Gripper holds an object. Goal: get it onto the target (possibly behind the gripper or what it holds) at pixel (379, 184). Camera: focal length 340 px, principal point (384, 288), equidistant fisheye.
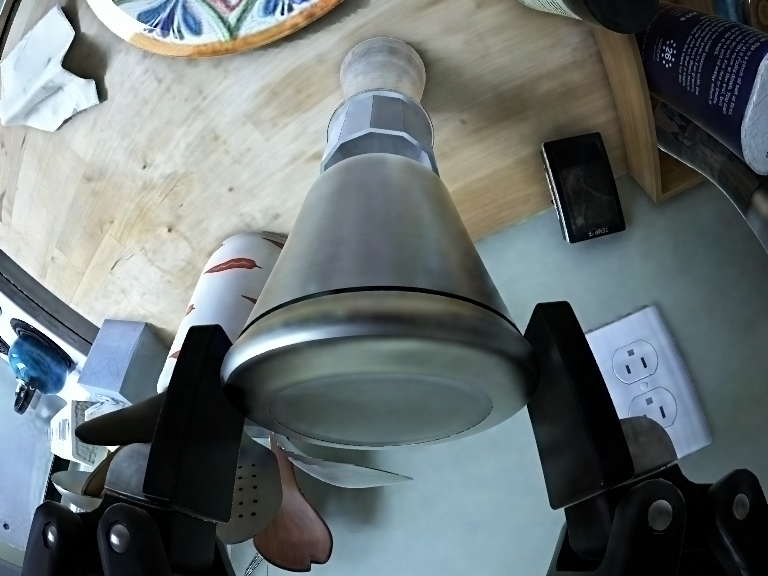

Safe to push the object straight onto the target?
No. Move the object 0.36 cm toward the viewer. Then slide it straight on.
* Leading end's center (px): (378, 220)
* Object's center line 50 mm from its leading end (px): (380, 364)
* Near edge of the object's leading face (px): (380, 152)
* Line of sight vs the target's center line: 31°
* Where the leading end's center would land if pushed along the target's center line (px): (379, 192)
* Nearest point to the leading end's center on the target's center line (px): (378, 210)
